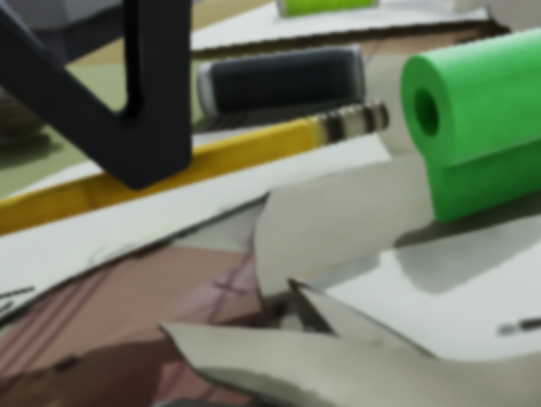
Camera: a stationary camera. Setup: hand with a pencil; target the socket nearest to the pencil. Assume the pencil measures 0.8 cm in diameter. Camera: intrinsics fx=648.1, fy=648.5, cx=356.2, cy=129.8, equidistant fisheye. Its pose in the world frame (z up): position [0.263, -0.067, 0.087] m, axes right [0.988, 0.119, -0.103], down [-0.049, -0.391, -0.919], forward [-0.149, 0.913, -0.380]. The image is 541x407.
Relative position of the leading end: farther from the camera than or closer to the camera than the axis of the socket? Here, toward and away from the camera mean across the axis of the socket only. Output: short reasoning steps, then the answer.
Leading end at (382, 114), socket at (426, 112)
Gap along the axis ≈ 9.1 mm
Pushed straight in, it lands at (416, 105)
Its miss has a component of 7.7 px farther from the camera
Scale that way ≈ 1.72 px/mm
Offset = 7.7 / 1.72 = 4.5 mm
Answer: Farther

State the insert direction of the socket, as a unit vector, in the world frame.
[0.87, 0.49, 0.00]

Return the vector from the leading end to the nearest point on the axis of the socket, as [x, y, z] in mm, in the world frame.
[2.4, -4.3, -0.1]

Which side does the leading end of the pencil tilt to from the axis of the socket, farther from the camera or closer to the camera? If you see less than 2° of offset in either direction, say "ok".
ok

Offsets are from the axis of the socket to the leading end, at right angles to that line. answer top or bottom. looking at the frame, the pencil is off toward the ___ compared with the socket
top

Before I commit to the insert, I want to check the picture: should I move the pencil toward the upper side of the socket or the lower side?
Move it toward the lower side in the picture.

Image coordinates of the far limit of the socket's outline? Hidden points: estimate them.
(415, 114)

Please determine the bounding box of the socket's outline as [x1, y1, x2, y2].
[413, 86, 438, 137]

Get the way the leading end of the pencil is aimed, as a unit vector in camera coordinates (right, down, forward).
[0.92, -0.25, 0.31]

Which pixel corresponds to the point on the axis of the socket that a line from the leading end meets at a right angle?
(391, 120)
